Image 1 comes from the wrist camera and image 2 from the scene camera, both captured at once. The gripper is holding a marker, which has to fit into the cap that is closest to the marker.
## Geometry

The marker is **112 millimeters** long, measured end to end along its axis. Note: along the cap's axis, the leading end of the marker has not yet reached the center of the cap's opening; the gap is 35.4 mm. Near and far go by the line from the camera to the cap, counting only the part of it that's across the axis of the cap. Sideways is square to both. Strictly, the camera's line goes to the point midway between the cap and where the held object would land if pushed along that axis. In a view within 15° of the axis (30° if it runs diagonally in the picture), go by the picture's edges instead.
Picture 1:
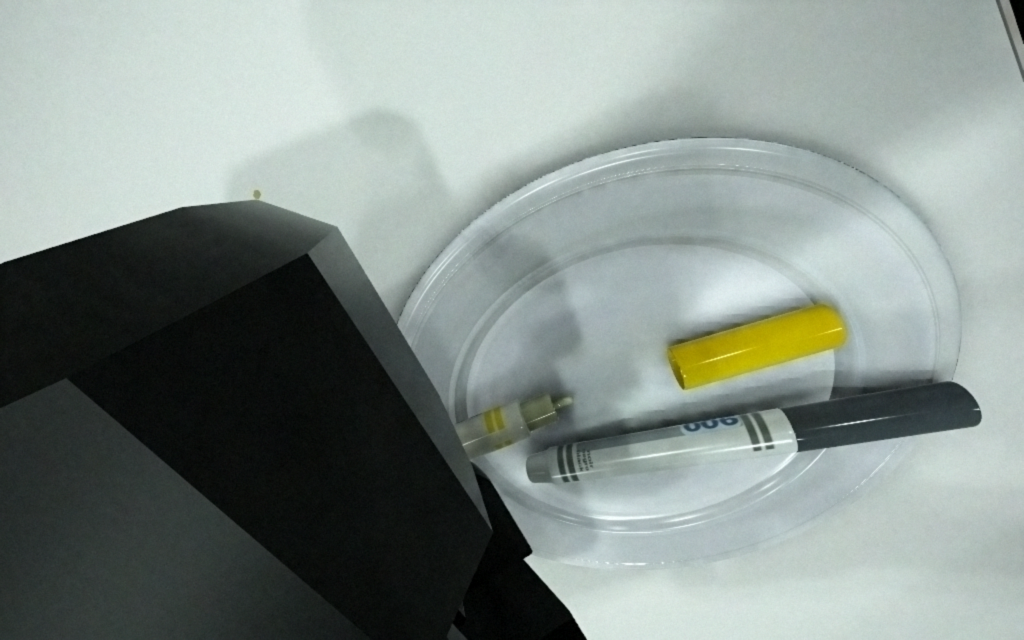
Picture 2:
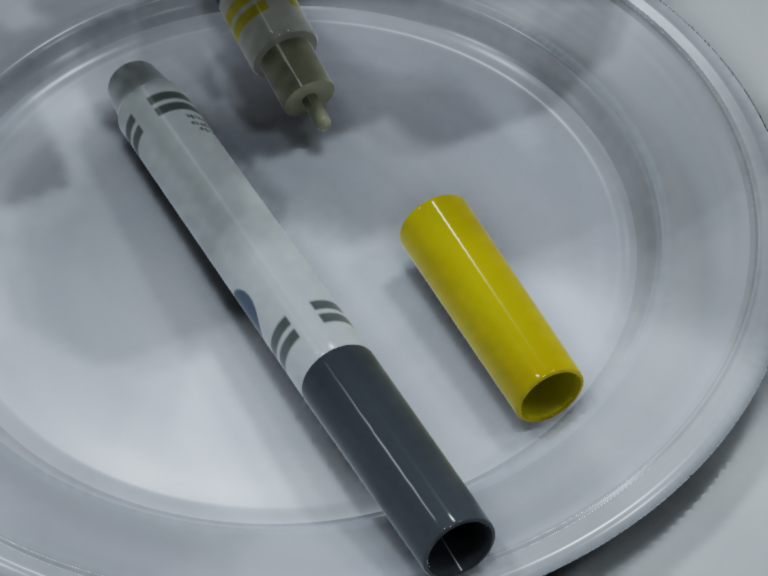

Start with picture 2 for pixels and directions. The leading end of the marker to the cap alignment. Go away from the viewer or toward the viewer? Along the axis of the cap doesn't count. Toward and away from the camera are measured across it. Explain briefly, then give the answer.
Picture 2: leading end at (326, 128), cap at (433, 222)
Picture 1: leading end at (573, 398), cap at (675, 368)
Let g be the gap along the axis, d the offset away from picture 2's camera, and s the offset to the right in picture 2
s ≈ -7.0 mm
In picture 2 it looks 26.8 mm out along the axis: 0.81 g - 0.58 d = 26.8
In picture 1 it looks 0.0 mm across the axis (down is positive): -0.89 d - 0.45 s = 0.0
Solving: g = 35.6 mm, d = 3.5 mm
So: Toward
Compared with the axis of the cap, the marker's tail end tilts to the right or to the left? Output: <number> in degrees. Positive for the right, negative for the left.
+4
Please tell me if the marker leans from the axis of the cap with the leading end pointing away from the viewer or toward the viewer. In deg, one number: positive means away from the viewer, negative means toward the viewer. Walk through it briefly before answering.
Leading end at (326, 128)
30 mm back along its center line: (262, 14)
If it were straight, that would be at (261, 30)
The difference has a component of 14.1 px toward the viewer
At about 3.3 px/mm, that's 14.1 / 3.3 = 4.3 mm
Its tail end leans asin(4.3 / 30) = 8° that way, so its leading end points away from the viewer
So: +8
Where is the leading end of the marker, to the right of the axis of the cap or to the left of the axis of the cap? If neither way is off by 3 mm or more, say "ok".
Left
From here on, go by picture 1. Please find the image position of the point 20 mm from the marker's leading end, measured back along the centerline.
(522, 418)
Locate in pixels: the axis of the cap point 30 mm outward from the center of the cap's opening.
(586, 394)
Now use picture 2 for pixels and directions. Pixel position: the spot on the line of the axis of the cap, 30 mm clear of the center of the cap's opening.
(362, 117)
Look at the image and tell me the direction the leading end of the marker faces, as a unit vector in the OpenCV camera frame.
[0.43, 0.79, -0.45]
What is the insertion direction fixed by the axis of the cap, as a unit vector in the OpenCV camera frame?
[0.45, 0.69, -0.57]
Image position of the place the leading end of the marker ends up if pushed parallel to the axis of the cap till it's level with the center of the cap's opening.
(408, 253)
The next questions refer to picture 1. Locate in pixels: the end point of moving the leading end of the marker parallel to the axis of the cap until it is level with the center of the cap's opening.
(672, 369)
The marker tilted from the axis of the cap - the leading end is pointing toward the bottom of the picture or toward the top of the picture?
Up
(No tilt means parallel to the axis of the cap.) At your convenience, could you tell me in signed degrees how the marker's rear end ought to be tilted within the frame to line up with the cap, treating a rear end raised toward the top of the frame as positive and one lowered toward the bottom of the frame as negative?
+5°
